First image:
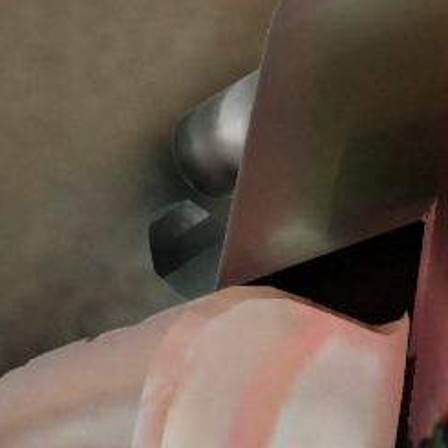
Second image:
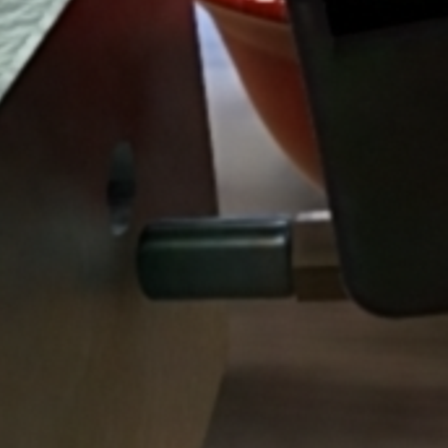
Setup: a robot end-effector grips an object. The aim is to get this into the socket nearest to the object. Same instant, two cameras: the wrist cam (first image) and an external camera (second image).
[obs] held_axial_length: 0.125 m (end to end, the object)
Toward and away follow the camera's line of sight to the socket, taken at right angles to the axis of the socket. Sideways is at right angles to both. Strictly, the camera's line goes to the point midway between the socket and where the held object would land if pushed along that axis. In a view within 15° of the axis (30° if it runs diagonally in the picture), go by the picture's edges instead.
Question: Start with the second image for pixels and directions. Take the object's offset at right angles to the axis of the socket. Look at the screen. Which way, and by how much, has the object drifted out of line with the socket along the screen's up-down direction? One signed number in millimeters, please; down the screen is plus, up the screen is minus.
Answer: +6 mm

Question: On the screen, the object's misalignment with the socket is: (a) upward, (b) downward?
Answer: (b) downward

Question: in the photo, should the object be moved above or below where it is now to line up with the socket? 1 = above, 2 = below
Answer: 1

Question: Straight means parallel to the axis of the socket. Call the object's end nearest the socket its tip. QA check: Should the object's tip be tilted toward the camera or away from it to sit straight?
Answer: The tip should be tilted 2.9° toward the camera.

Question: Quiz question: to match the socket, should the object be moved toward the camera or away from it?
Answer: Toward it

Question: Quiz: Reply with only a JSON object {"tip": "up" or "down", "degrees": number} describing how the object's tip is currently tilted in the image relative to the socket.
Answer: {"tip": "down", "degrees": 5.1}

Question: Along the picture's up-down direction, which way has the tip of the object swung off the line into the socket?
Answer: Downward
